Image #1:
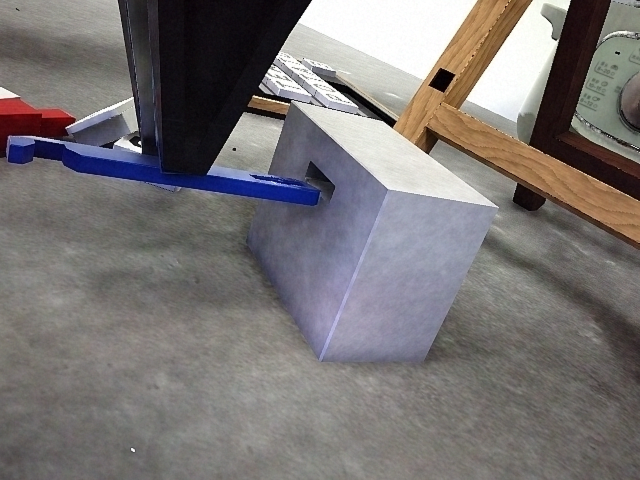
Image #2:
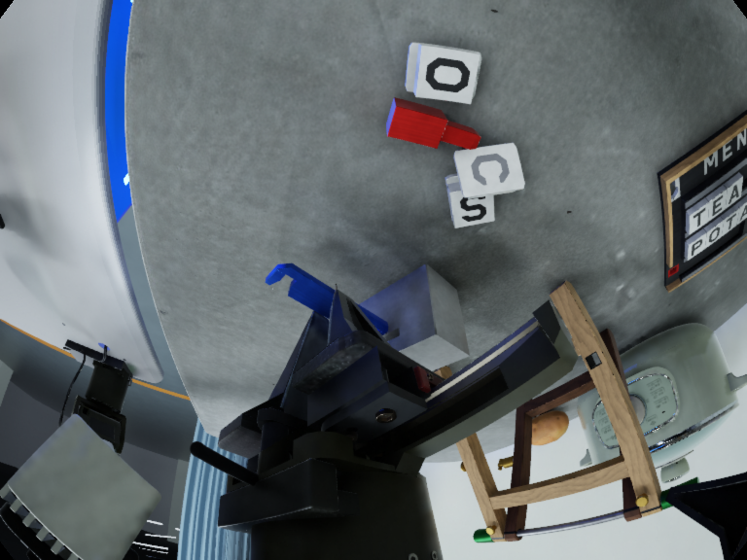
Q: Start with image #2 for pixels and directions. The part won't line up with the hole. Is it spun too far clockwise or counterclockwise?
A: It's spun 12° too far counterclockwise.

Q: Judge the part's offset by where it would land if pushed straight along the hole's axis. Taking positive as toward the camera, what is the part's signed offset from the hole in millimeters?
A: -3.8 mm
